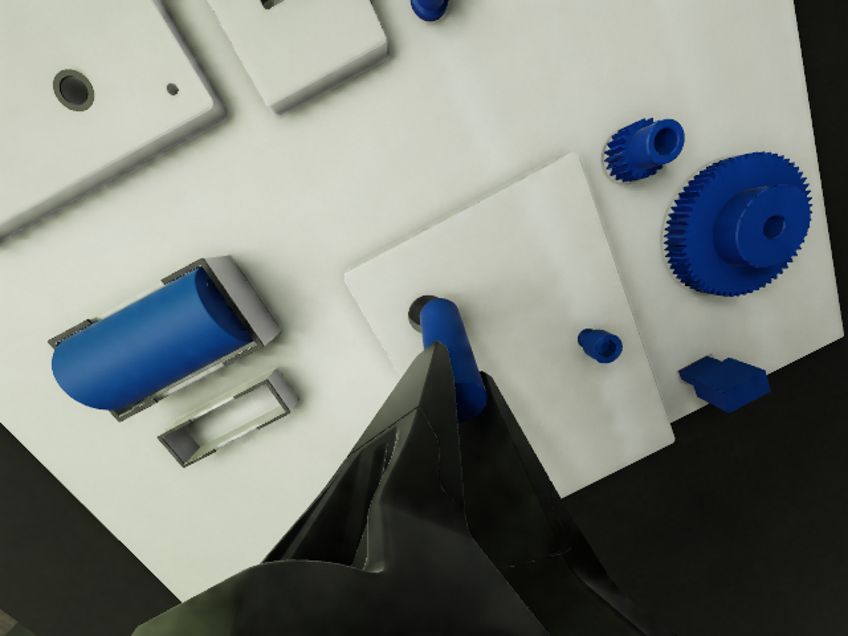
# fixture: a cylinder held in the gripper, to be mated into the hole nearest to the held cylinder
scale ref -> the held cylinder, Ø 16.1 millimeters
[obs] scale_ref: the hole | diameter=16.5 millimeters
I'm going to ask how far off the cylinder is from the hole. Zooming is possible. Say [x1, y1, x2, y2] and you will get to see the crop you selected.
[330, 270, 530, 470]
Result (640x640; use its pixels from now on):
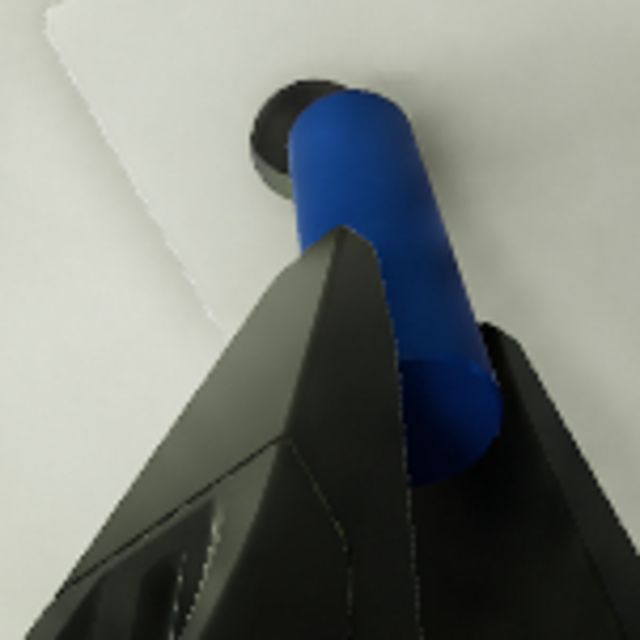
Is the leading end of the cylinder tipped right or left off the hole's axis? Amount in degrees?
Right, 1°
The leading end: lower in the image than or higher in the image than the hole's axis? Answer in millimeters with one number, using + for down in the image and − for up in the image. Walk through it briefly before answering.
Leading end at x=350, y=144, hole at x=314, y=142
Gap along the axis ≈ 4.7 mm
Pushed straight in, it lands at x=345, y=136
Its miss has a component of 6.2 px up in the image
Scale that way ≈ 7.41 px/mm
Offset = 6.2 / 7.41 = 0.8 mm
=> -0.8
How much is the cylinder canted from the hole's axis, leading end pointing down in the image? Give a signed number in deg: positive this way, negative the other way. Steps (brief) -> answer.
Leading end at x=350, y=144
30 mm back along its center line: x=382, y=289
If it were straight, that would be at x=392, y=213
The difference has a component of 80.2 px down in the image
At about 9.41 px/mm, that's 80.2 / 9.41 = 8.5 mm
Its tail end leans asin(8.5 / 30) = 16° that way, so its leading end points up in the image
=> -16
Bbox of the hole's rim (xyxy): [250, 79, 378, 204]
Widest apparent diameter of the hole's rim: 128 px
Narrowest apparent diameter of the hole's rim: 122 px
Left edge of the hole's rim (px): x=250, y=144
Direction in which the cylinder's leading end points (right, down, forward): [-0.07, -0.50, 0.86]
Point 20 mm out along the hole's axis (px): x=333, y=183
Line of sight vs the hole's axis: 15°
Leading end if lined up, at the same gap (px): x=318, y=151
